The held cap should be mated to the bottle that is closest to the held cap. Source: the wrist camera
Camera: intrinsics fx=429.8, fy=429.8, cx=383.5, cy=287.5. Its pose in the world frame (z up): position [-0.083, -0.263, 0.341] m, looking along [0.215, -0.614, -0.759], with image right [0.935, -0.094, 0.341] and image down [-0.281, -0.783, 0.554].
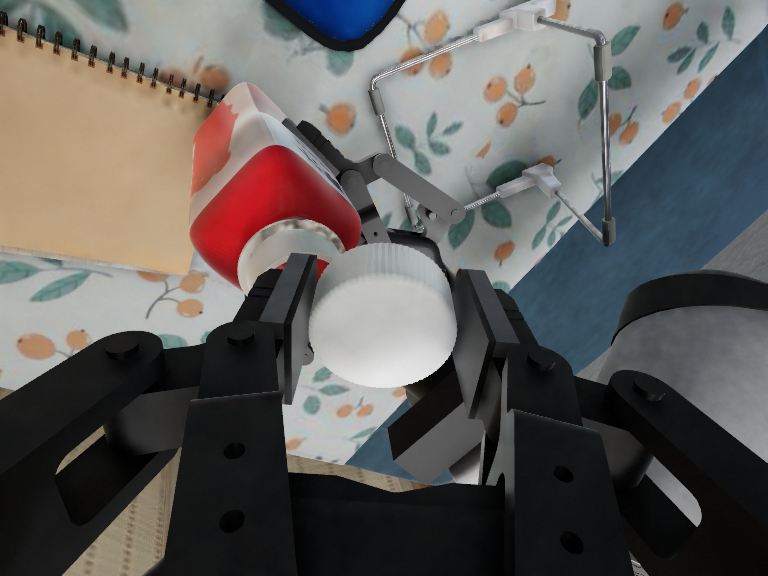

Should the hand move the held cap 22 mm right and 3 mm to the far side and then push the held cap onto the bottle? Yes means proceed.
No. That move goes the wrong way. Tilt the held cap's tail end 19 degrees right and 8 degrees to the far side, pivoting on its leading end. Move the held cap 22 mm left and 3 mm to the far side. Then push it straight on.
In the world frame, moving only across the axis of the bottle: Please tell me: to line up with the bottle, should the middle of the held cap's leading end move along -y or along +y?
-y
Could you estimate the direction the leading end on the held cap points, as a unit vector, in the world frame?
[0.35, -0.06, -0.94]
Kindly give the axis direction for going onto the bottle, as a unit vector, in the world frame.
[0.00, 0.00, -1.00]
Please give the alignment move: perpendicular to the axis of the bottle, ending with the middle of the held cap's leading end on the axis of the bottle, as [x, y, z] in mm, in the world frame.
[-21.2, -7.2, 0.0]
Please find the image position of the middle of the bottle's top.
(303, 295)
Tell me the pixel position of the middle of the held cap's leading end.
(383, 301)
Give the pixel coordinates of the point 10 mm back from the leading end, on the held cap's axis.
(382, 323)
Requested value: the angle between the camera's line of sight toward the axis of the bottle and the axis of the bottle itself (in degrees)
37 degrees
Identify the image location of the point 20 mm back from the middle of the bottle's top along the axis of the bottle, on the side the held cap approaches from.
(316, 331)
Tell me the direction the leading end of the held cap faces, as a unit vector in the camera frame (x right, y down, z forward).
[0.01, -0.57, 0.82]
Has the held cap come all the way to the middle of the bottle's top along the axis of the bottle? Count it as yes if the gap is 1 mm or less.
no
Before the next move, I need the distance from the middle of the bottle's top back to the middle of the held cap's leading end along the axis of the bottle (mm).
24 mm
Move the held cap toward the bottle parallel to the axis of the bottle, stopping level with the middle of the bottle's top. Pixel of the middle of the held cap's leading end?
(359, 261)
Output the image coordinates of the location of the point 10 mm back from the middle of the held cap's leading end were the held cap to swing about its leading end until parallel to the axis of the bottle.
(395, 322)
